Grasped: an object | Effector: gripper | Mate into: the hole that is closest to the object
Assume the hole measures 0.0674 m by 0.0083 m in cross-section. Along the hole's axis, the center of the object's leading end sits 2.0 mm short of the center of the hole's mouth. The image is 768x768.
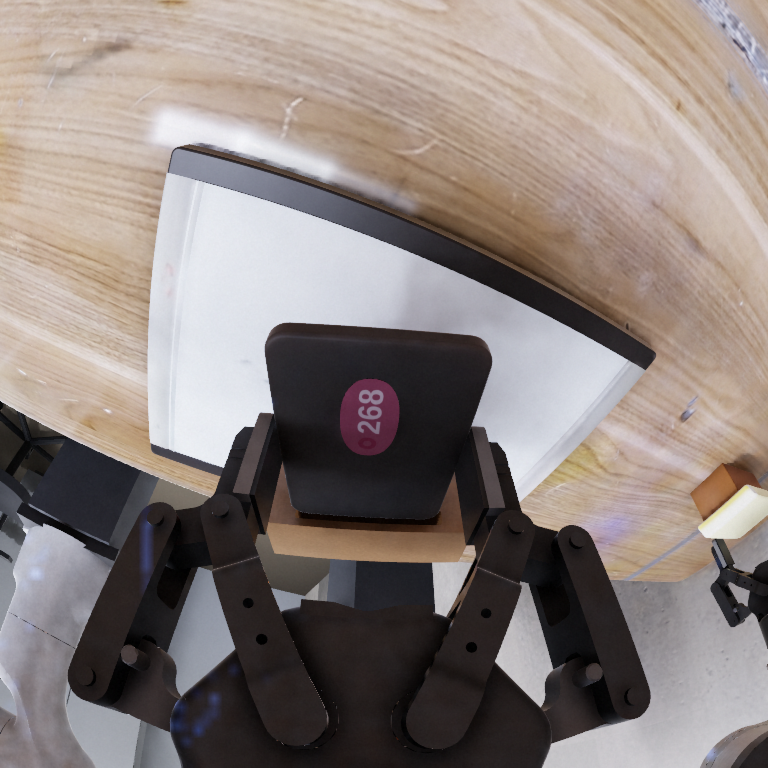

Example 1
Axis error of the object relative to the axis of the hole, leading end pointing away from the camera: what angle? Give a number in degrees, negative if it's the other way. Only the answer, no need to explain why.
3
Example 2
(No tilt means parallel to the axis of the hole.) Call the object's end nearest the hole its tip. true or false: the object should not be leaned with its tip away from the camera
true
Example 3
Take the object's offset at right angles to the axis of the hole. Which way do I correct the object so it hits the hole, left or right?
right
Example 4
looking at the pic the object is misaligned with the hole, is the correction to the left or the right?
to the right
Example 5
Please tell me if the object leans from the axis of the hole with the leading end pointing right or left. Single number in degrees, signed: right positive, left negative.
0
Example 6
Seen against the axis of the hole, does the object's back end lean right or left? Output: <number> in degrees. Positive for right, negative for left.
0
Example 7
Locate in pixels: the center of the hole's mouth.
(369, 515)
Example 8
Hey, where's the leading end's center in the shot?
(365, 511)
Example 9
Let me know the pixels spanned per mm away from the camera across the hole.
1.8
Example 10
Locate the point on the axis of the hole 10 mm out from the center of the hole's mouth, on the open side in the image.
(370, 503)
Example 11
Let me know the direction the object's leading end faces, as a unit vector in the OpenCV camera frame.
[-0.08, 0.74, 0.67]
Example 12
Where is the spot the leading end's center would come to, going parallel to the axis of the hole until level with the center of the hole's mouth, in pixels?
(364, 514)
